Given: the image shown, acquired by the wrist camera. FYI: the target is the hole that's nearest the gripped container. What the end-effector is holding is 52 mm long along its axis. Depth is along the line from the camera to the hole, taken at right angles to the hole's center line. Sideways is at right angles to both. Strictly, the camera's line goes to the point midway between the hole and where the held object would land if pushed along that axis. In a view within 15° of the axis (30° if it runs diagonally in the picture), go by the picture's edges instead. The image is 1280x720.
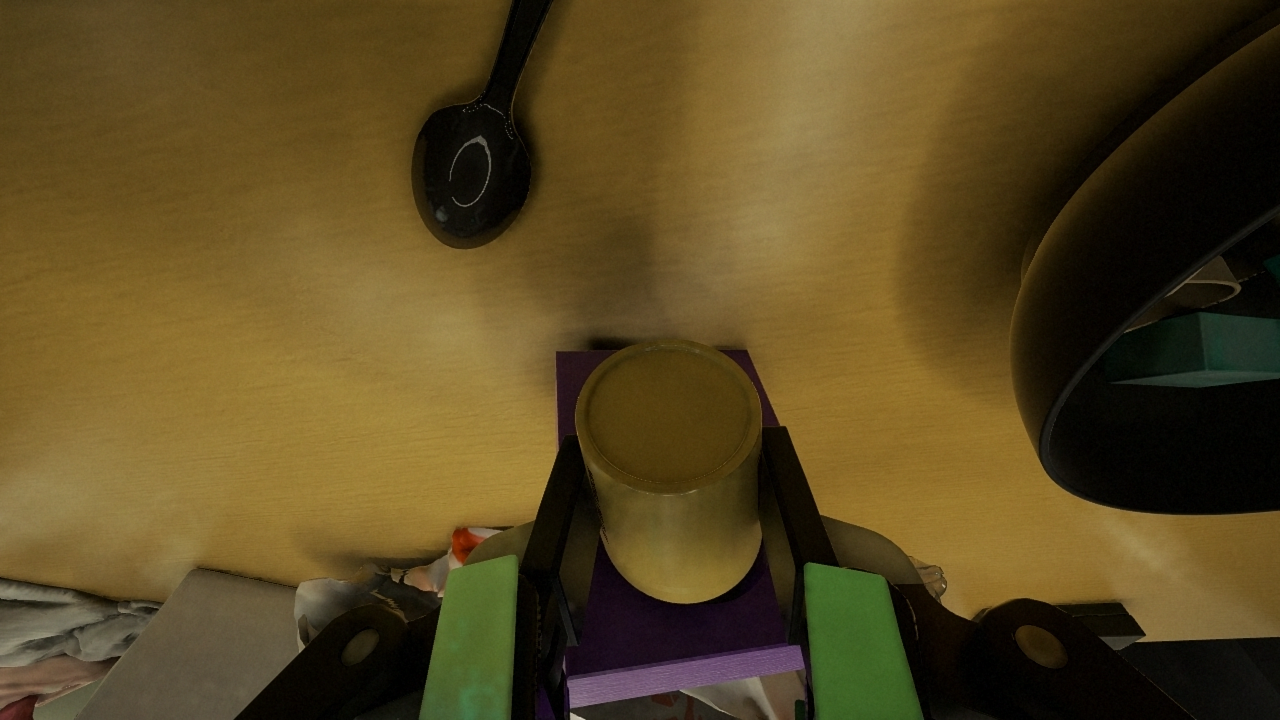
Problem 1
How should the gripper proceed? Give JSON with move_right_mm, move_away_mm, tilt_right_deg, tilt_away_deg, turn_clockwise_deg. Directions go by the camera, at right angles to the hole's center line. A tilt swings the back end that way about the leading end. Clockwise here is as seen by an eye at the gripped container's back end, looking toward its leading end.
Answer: {"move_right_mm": 4.6, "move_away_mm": 8.2, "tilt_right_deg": 12, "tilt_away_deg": 8, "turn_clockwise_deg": 0}
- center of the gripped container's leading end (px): [679, 512]
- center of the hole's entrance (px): [695, 516]
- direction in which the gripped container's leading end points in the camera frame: [0.12, 0.68, 0.73]
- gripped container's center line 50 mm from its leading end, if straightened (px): [728, 402]
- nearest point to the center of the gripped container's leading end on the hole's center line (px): [704, 497]
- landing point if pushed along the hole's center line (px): [671, 530]
